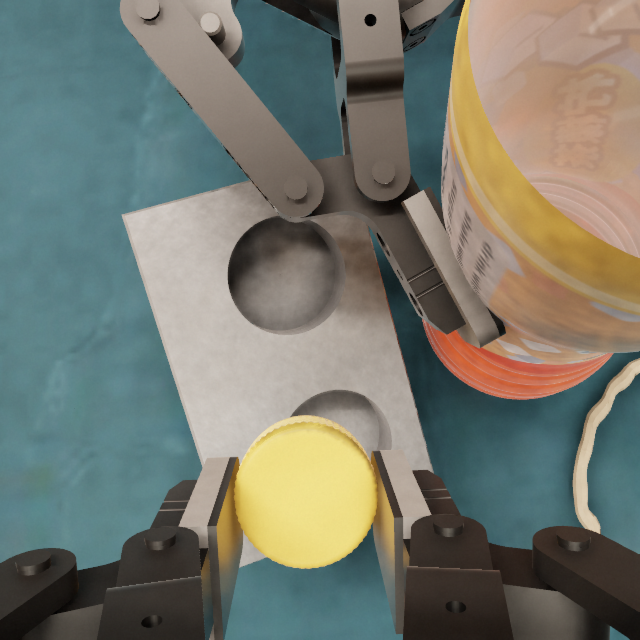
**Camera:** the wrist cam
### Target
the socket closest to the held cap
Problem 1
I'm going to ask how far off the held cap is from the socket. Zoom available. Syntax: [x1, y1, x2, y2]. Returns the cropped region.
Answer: [60, 250, 450, 640]
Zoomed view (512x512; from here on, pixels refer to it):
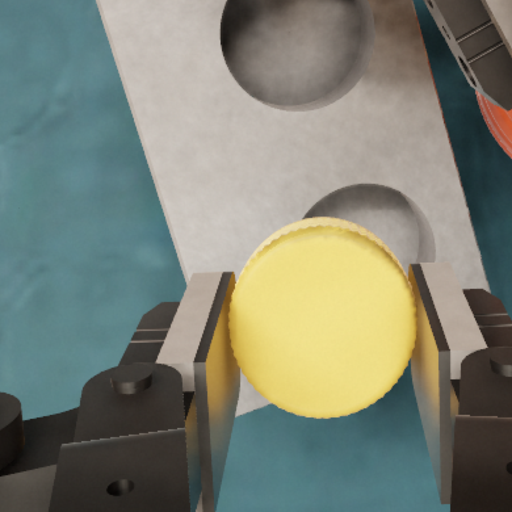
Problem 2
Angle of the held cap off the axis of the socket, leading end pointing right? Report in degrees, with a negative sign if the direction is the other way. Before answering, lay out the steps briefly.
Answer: Leading end at (323, 303)
20 mm back along its center line: (323, 322)
If it were straight, that would be at (348, 344)
The difference has a component of 24.4 px left
At about 6.3 px/mm, that's 24.4 / 6.3 = 3.9 mm
Its tail end leans asin(3.9 / 20) = 11° that way, so its leading end points right
Answer: 11
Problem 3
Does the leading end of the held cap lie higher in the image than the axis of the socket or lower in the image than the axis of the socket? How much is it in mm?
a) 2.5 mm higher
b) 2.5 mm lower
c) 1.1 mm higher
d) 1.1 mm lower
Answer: a
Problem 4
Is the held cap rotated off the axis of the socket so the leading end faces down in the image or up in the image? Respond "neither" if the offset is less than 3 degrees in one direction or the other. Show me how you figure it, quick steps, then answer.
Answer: Leading end at (323, 303)
20 mm back along its center line: (323, 322)
If it were straight, that would be at (348, 344)
The difference has a component of 22.1 px up in the image
At about 6.25 px/mm, that's 22.1 / 6.25 = 3.5 mm
Its tail end leans asin(3.5 / 20) = 10° that way, so its leading end points down in the image
Answer: down
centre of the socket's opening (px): (363, 258)
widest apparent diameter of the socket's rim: 152 px
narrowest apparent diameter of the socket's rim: 142 px
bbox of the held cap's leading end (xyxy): [236, 217, 408, 392]
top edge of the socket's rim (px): (363, 183)
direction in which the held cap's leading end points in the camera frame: [-0.02, 0.09, 1.00]
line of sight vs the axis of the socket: 21 degrees
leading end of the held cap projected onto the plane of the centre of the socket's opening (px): (289, 251)
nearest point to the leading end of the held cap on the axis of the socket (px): (411, 311)
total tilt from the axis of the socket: 15 degrees
